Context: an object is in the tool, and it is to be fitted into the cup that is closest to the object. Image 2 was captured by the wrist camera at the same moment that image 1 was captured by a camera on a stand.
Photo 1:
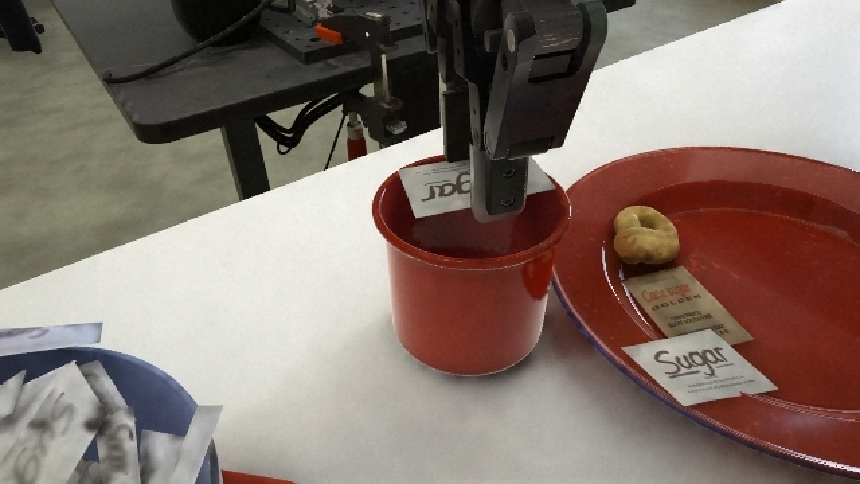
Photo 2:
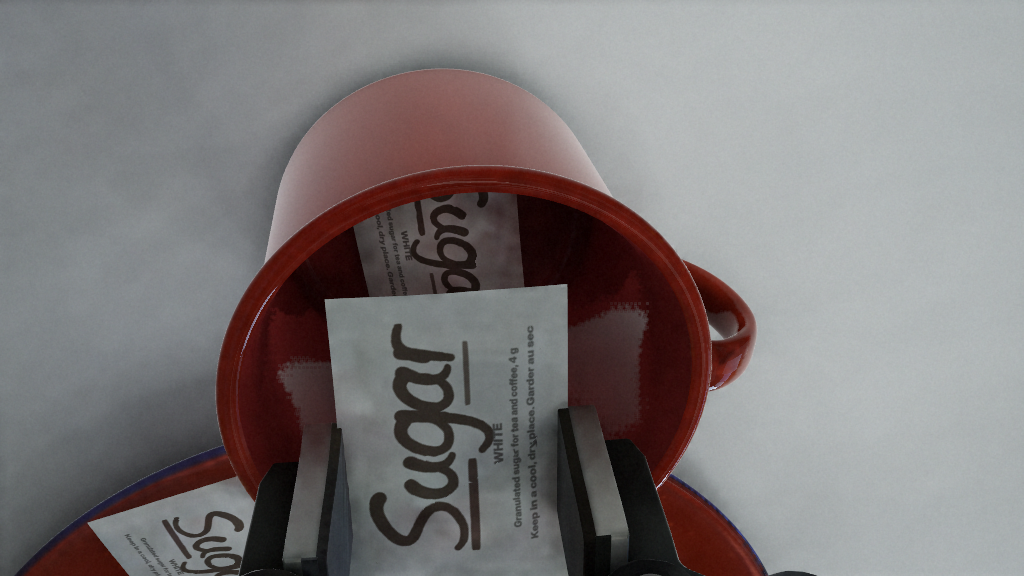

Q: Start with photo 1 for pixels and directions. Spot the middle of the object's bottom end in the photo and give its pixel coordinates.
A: (468, 182)
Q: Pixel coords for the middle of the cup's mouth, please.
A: (471, 200)
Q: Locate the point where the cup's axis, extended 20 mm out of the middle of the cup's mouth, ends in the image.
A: (472, 162)
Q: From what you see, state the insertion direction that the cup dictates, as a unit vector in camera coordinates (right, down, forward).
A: [0.02, 0.79, 0.61]
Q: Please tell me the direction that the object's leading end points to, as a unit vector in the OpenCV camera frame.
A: [0.09, 0.78, 0.62]
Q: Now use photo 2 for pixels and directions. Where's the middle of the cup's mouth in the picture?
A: (473, 404)
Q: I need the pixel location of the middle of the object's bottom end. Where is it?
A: (458, 436)
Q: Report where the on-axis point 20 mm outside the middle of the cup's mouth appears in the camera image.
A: (488, 475)
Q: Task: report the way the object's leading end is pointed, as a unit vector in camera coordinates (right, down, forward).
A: [-0.16, -0.42, 0.89]
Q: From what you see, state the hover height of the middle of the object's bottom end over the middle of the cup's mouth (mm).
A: 12.6 mm
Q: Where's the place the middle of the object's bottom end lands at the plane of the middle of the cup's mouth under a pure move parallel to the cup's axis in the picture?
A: (451, 393)
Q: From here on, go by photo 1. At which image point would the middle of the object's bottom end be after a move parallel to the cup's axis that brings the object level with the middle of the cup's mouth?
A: (467, 205)
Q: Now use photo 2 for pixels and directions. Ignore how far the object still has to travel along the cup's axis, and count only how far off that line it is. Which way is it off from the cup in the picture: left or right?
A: Left
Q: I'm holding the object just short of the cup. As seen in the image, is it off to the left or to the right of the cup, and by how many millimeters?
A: To the left, 3.6 mm
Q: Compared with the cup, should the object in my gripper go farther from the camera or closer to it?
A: It should go farther from the camera.
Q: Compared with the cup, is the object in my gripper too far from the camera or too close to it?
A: It's too close to the camera.
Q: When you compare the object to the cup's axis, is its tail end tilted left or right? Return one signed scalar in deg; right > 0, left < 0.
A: 1
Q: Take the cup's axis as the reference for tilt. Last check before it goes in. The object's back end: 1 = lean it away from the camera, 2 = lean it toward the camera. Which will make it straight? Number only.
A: 1
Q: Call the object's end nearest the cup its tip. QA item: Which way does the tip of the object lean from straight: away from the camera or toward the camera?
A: The tip leans 4° away from the camera.
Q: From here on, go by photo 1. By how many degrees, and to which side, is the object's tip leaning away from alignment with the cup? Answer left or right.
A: 4 degrees, right
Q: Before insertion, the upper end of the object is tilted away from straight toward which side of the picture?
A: Left
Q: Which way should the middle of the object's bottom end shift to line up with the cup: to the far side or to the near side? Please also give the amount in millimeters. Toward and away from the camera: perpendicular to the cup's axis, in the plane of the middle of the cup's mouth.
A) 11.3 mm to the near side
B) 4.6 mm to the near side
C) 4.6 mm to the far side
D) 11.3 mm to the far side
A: C
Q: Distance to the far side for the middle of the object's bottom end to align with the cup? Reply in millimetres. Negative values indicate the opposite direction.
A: 4.6
